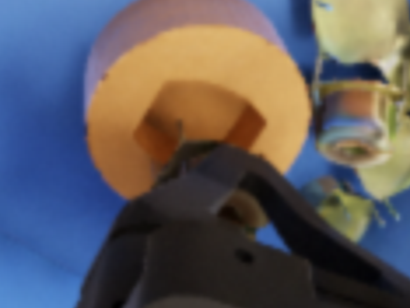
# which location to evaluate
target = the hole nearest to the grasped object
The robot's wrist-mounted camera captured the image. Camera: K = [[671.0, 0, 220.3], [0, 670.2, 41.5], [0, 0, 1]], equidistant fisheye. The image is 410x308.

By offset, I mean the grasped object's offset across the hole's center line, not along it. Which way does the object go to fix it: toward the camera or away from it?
Toward the camera, 9.0 mm.
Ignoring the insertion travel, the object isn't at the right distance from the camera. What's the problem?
It's too far from the camera.
